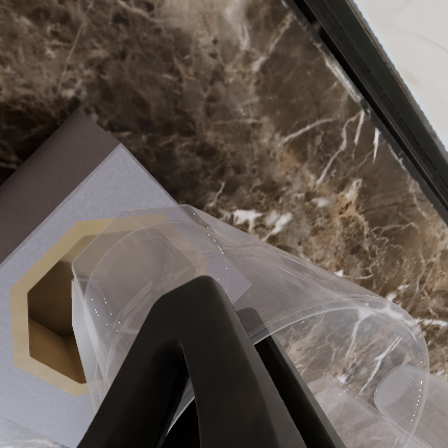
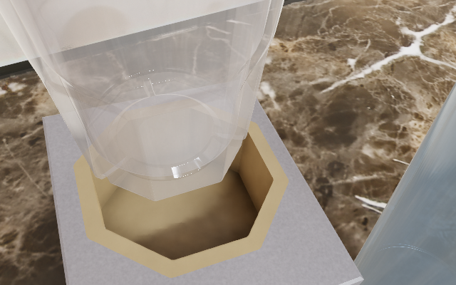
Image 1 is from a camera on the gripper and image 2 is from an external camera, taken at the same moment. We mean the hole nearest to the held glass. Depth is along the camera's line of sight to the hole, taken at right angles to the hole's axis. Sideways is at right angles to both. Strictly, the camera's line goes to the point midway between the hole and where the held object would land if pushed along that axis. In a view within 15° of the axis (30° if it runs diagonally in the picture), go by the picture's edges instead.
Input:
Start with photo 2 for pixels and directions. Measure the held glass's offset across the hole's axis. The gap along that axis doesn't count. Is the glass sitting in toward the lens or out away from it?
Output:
out
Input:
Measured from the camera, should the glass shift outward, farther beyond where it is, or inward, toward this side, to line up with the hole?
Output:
Inward
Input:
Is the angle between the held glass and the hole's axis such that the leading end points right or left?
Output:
Right
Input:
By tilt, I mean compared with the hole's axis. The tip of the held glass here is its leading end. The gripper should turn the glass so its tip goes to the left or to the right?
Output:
So the tip goes to the left.
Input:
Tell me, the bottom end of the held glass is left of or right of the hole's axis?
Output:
Left
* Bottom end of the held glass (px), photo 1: [150, 281]
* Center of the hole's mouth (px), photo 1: [117, 309]
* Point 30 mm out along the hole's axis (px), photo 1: [145, 356]
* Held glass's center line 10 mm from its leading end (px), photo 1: [160, 293]
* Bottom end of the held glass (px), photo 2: [166, 133]
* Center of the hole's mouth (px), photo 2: [182, 173]
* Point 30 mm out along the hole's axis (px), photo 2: [183, 122]
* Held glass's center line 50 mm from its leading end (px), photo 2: [153, 31]
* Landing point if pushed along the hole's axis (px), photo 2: [166, 141]
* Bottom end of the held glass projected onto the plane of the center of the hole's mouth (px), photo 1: [146, 274]
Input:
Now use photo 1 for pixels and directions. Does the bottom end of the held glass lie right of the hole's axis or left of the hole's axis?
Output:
Right
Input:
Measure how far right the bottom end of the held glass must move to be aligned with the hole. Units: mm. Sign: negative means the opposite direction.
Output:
-17.1
